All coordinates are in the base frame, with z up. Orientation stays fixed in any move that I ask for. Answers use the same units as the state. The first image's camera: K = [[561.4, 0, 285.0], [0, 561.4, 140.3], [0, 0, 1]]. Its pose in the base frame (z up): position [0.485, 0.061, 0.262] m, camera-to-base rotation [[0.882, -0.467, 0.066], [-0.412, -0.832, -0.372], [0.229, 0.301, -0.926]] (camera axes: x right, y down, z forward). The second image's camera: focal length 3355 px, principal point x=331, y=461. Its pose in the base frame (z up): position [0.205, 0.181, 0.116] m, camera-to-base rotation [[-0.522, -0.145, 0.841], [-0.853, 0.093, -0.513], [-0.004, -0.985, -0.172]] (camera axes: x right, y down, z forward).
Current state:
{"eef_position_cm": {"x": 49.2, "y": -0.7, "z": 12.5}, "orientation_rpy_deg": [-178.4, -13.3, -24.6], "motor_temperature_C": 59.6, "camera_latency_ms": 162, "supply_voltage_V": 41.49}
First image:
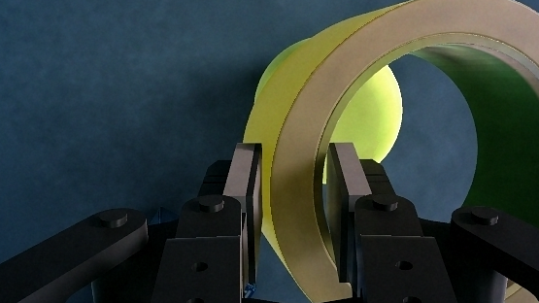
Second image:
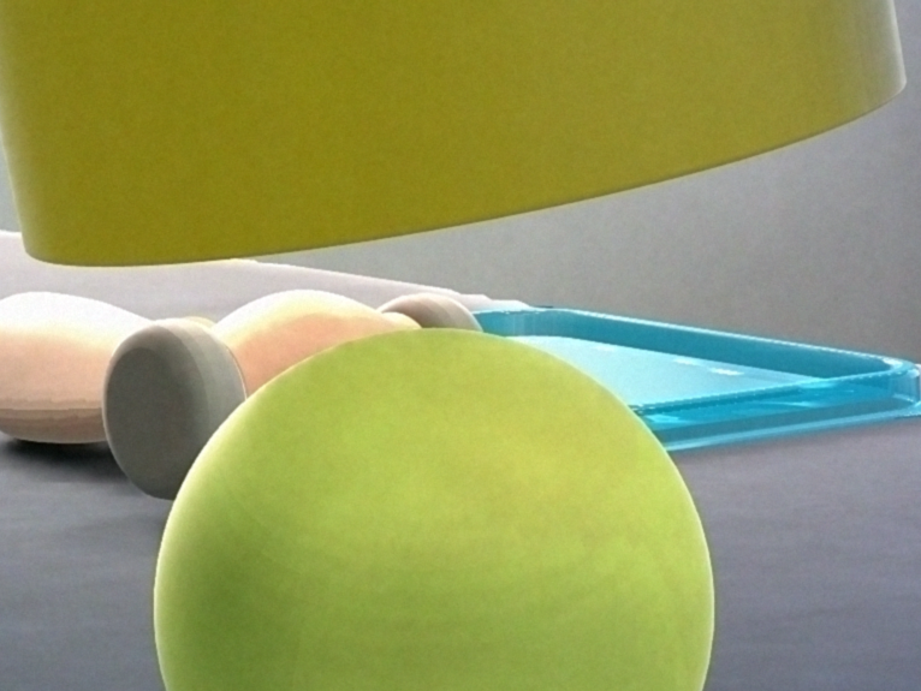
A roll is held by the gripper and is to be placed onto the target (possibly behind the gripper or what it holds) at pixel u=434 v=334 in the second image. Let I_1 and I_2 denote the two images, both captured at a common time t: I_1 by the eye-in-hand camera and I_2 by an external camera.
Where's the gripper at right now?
{"x": 49.2, "y": -0.7, "z": 12.5}
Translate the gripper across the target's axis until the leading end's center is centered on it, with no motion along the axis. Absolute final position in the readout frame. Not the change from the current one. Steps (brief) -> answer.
Now at {"x": 49.2, "y": -0.7, "z": 12.5}
Move by {"x": -0.4, "y": 0.6, "z": 0.0}
x: 49.2 - 0.4 = 48.8
y: -0.7 + 0.6 = -0.1
z: 12.5 + 0.0 = 12.5
Final answer: {"x": 48.8, "y": -0.1, "z": 12.5}
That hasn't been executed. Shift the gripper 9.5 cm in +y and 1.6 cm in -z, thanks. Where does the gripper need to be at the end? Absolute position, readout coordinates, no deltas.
{"x": 49.2, "y": 8.8, "z": 10.9}
